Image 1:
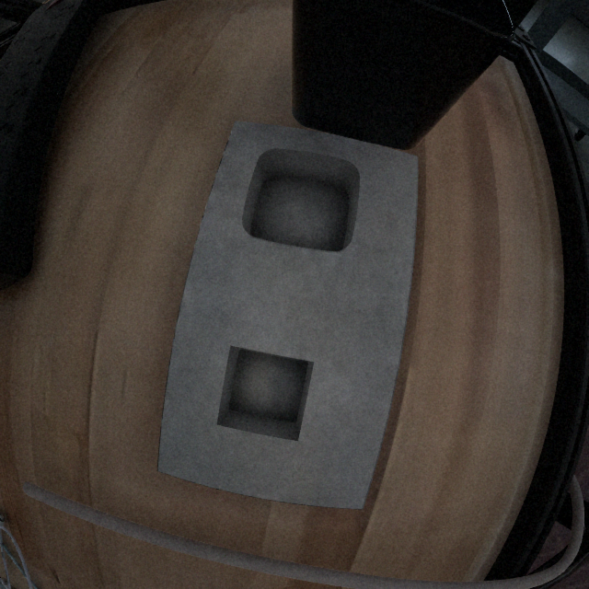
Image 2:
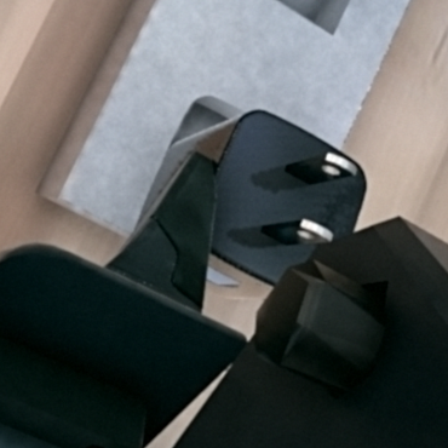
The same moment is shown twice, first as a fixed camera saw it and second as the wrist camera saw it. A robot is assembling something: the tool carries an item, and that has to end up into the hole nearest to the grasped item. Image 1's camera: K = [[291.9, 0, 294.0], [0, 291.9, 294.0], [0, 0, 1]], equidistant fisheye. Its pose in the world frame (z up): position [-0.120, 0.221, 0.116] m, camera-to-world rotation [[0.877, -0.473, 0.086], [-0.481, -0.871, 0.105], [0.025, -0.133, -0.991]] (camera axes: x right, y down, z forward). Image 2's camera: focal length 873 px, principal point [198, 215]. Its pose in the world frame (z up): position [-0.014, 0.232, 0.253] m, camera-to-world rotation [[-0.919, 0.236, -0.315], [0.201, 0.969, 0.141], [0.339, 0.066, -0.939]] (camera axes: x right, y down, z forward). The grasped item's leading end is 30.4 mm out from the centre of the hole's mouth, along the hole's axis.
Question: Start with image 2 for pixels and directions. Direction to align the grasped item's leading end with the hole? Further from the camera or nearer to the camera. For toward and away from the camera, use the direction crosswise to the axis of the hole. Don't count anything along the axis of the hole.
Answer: Further
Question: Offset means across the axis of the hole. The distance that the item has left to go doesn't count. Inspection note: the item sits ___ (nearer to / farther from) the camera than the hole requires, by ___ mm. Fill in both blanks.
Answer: Nearer to, 14.8 mm
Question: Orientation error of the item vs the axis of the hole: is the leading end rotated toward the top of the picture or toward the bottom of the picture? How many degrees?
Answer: Down, 8°
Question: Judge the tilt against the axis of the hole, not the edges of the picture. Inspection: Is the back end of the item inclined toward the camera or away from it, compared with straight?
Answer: The back end is inclined 2° away from the camera.
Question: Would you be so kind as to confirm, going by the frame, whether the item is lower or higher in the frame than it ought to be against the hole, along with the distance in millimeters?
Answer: Lower, 12.5 mm
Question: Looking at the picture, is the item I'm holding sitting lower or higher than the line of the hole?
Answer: lower
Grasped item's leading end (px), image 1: [361, 91]
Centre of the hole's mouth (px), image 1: [303, 195]
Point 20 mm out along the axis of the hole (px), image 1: [307, 158]
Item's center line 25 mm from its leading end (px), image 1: [389, 14]
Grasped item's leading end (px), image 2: [207, 219]
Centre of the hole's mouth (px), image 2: [224, 170]
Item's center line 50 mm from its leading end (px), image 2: [319, 198]
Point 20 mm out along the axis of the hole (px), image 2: [254, 171]
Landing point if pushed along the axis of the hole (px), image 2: [166, 211]
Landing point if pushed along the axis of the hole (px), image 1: [341, 157]
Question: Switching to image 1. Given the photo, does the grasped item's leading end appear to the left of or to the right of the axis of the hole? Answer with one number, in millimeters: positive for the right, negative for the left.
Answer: 9.0
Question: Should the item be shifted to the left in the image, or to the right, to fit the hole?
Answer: It should be shifted to the left.
